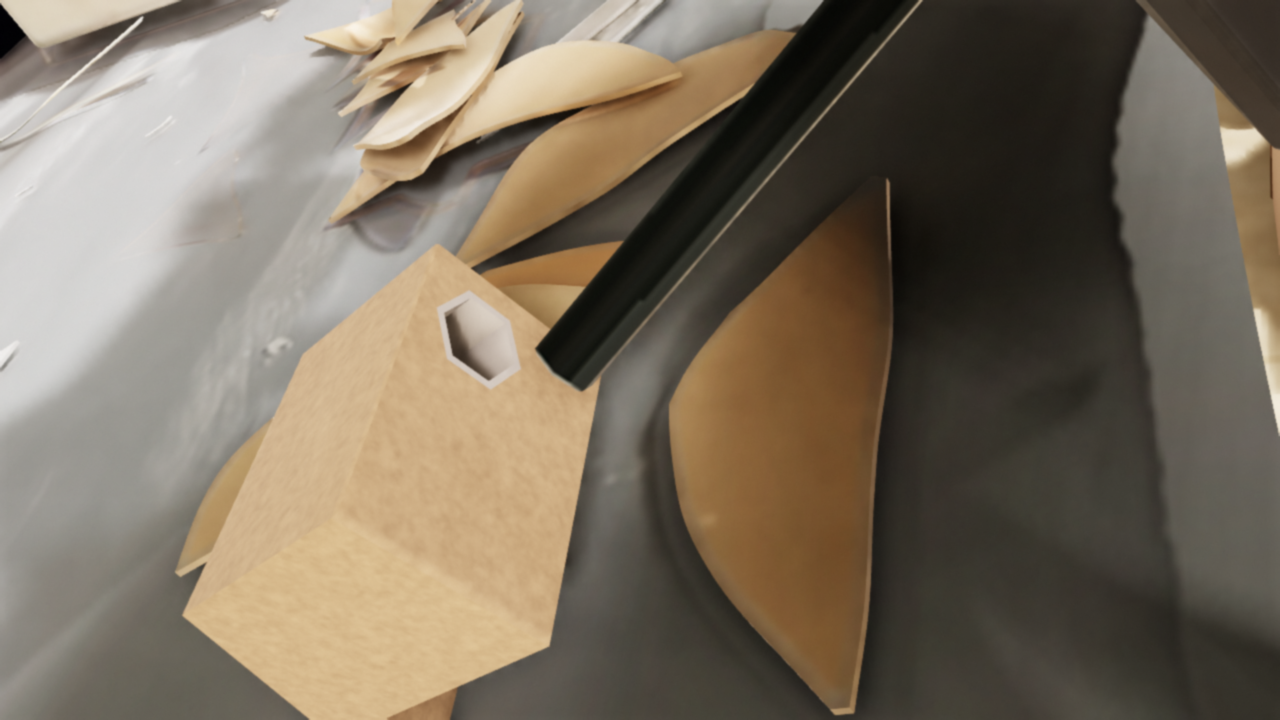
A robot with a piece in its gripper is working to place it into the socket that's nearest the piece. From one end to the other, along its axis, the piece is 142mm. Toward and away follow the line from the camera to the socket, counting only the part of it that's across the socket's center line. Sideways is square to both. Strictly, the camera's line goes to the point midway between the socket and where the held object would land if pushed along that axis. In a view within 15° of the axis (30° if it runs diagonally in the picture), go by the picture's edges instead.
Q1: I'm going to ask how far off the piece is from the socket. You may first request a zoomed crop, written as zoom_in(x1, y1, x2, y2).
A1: zoom_in(350, 180, 800, 630)
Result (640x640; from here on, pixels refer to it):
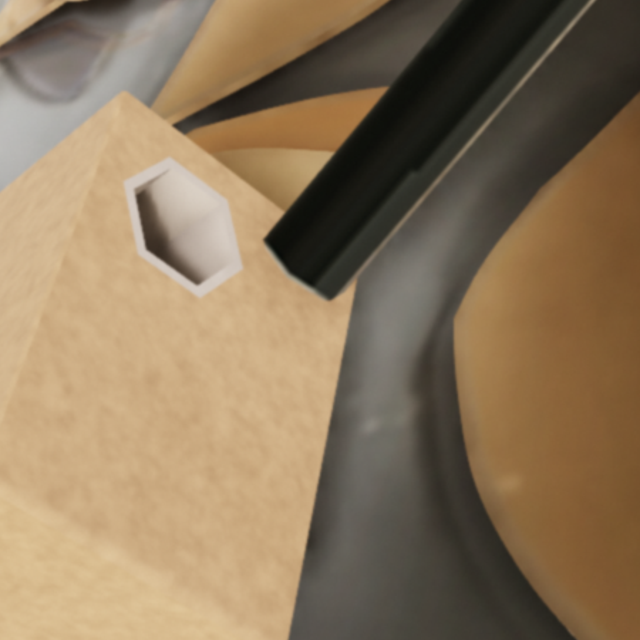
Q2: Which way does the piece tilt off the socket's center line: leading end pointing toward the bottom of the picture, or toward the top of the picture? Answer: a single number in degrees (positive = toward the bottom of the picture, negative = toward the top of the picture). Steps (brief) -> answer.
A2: Leading end at [299, 271]
20 mm back along its center line: [446, 97]
If it were straight, that would be at [466, 163]
The difference has a component of 64.0 px toward the top of the picture
At about 12.24 px/mm, that's 64.0 / 12.24 = 5.2 mm
Its tail end leans asin(5.2 / 20) = 15° that way, so its leading end points toward the bottom of the picture
=> 15
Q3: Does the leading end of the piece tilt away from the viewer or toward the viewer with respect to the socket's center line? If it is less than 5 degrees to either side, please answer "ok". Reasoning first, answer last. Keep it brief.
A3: If it were straight, the piece would be seen about 52° from end-on
It's seen about 72° from end-on
Its tail end leans 72 - 52 = 20° away from the viewer, so its leading end points toward the viewer
=> Toward
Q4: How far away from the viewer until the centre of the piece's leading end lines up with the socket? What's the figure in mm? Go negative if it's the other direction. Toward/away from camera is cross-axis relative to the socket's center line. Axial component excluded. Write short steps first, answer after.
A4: Leading end at [299, 271], socket at [184, 226]
Gap along the axis ≈ 11.8 mm
Pushed straight in, it lands at [213, 327]
Its miss has a component of 33.7 px toward the viewer
Scale that way ≈ 7.17 px/mm
Offset = 33.7 / 7.17 = 4.7 mm
=> 4.7
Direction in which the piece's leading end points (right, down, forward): [-0.63, 0.73, 0.26]
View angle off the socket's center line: 50 degrees
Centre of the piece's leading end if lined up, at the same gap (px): [267, 166]
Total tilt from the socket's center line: 25 degrees
